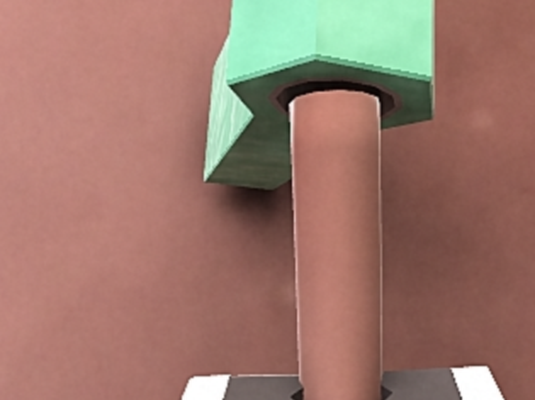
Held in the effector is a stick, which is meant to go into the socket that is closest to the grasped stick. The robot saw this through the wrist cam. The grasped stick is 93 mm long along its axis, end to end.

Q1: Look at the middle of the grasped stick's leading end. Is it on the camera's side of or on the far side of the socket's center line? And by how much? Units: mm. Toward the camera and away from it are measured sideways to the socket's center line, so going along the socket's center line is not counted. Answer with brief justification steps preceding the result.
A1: Leading end at (334, 103), socket at (336, 103)
Gap along the axis ≈ 2.7 mm
Pushed straight in, it lands at (335, 84)
Its miss has a component of 19.1 px towards the camera
Scale that way ≈ 2.55 px/mm
Offset = 19.1 / 2.55 = 7.5 mm
Answer: 7.5 mm to the camera's side
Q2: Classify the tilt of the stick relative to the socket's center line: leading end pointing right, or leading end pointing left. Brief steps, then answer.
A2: Leading end at (334, 103)
30 mm back along its center line: (341, 338)
If it were straight, that would be at (325, 338)
The difference has a component of 16.8 px right
At about 8.2 px/mm, that's 16.8 / 8.2 = 2.0 mm
Its back end leans asin(2.0 / 30) = 4° that way, so its leading end points left
Answer: Left
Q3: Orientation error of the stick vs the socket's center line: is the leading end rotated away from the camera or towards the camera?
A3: Towards
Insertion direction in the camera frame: [0.03, -0.97, 0.24]
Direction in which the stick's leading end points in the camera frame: [-0.03, -0.98, 0.17]
